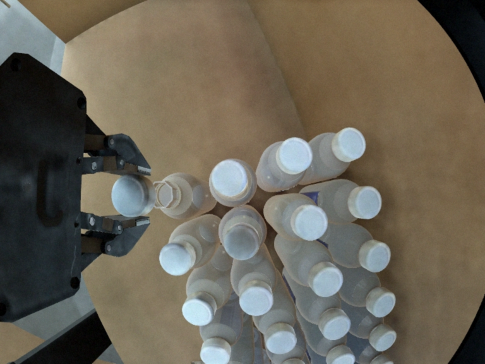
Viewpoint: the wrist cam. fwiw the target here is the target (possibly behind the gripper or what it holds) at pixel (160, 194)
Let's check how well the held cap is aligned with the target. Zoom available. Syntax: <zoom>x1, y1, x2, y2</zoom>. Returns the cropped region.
<zoom>90, 140, 190, 240</zoom>
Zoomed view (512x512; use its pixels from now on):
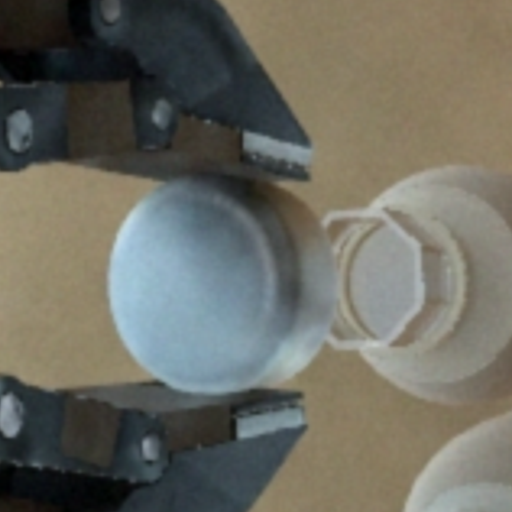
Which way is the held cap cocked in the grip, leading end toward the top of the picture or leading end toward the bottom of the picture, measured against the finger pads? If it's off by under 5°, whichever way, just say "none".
none
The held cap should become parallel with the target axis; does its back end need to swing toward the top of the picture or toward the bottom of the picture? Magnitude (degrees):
0°
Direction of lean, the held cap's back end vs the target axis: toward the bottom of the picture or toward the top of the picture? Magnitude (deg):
0°
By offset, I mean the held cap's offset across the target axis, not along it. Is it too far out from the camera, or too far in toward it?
Too far out from the camera, 6.2 mm.
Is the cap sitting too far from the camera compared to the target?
Yes
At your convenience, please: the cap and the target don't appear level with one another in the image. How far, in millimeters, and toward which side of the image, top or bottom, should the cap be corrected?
Toward the top, 1.7 mm
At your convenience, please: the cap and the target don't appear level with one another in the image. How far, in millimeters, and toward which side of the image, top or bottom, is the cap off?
Toward the bottom, 1.7 mm
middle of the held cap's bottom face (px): [246, 284]
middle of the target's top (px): [358, 278]
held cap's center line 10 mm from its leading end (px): [218, 283]
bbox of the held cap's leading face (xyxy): [158, 180, 340, 388]
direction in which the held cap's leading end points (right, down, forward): [-0.04, 0.07, 1.00]
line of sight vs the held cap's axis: 25°
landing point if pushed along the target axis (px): [327, 286]
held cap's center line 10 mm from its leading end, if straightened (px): [215, 282]
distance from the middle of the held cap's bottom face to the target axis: 6.4 mm
